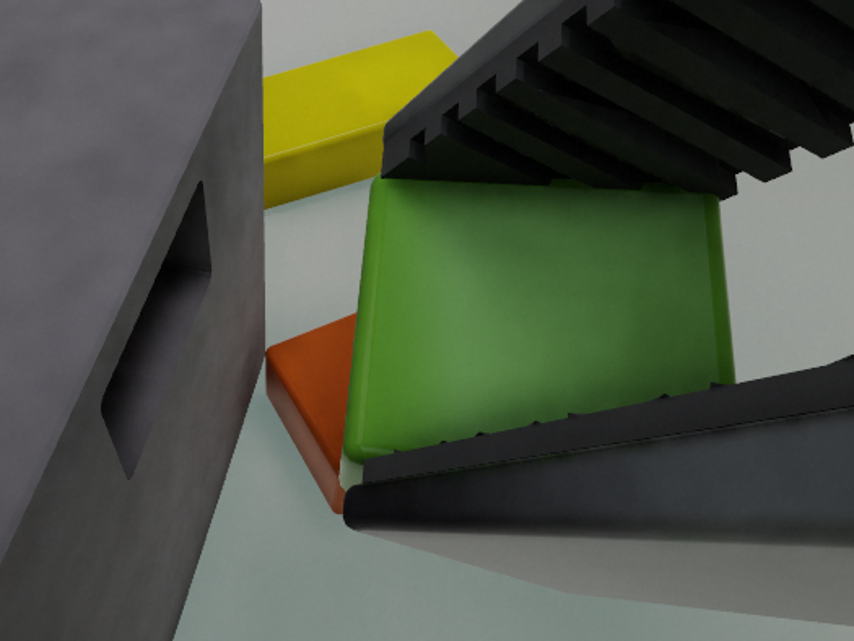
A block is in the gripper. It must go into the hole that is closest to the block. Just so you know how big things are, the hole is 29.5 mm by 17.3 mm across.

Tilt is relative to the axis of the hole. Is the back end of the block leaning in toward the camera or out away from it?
away
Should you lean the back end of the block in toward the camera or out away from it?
toward
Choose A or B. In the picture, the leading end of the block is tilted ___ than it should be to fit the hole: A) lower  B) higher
A
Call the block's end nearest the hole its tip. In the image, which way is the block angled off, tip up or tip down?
Tip down
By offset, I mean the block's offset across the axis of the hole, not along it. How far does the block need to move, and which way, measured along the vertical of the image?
3.5 mm toward the bottom
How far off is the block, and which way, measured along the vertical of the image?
3.5 mm toward the top
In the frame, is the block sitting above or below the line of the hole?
Above
